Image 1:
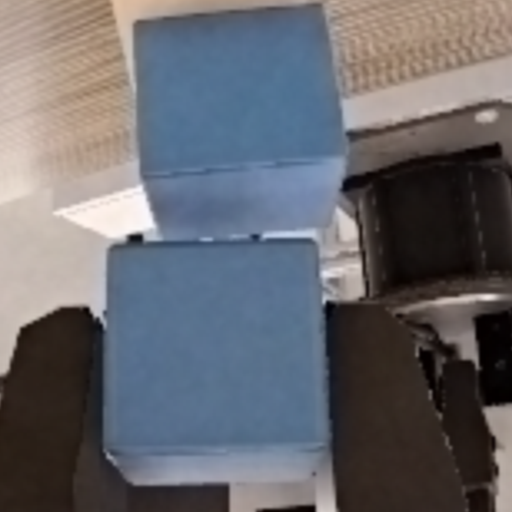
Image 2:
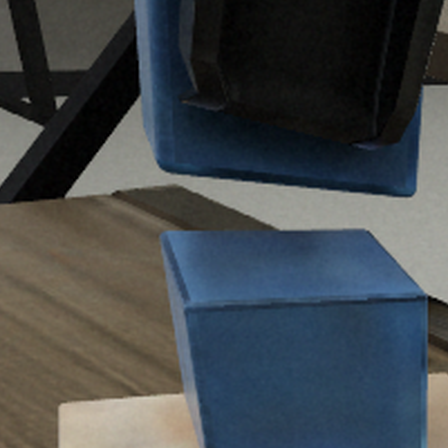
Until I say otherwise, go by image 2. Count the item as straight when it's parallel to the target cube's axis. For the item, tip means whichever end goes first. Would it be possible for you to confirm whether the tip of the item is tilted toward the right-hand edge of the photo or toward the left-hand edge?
It is tilted toward the left-hand edge.
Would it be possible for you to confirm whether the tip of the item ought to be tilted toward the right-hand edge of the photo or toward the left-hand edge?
It ought to be tilted toward the right-hand edge.
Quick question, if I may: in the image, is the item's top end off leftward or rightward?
It is off 5° rightward.
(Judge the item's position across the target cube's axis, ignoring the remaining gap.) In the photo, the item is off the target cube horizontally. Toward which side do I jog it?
The right side
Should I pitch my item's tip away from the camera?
Yes.
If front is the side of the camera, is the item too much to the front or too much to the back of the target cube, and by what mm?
Too much to the back, 5.7 mm.
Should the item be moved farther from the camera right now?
No
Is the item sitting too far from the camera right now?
Yes
